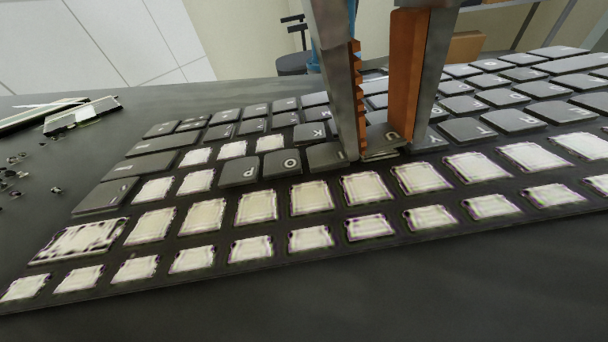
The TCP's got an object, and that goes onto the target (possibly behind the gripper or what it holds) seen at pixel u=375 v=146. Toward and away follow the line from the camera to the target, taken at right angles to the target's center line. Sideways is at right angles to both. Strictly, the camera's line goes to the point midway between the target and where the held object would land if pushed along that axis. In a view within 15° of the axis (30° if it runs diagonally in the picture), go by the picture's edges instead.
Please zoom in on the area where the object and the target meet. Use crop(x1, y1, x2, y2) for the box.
crop(320, 80, 420, 180)
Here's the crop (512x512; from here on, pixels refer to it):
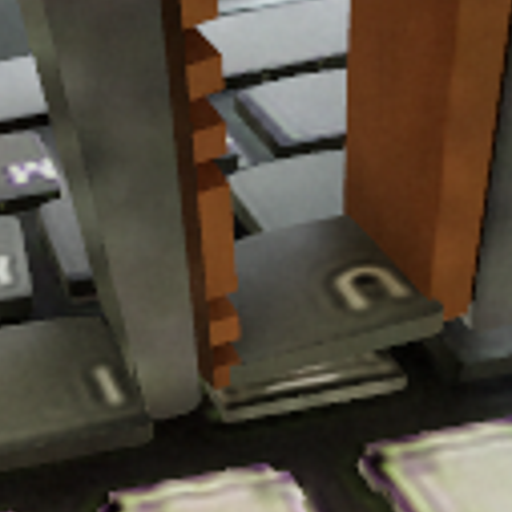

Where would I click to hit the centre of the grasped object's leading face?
(296, 302)

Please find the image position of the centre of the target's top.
(282, 342)

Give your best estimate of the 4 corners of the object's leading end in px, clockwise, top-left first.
(171, 278), (356, 226), (446, 331), (227, 389)

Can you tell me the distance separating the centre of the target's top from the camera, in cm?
8.2 cm

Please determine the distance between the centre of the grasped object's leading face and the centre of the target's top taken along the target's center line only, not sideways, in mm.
3.7

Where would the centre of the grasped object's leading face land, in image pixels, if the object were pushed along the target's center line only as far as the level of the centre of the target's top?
(290, 341)

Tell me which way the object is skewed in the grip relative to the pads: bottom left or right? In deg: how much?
Hard to tell from this view: somewhere between 24.0° left and 9.0° right. I'd look again from closer, or from another side.

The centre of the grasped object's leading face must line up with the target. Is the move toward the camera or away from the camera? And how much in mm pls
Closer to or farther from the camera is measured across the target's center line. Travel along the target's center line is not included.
0.2 mm toward

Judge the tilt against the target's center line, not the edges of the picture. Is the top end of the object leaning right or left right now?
Left
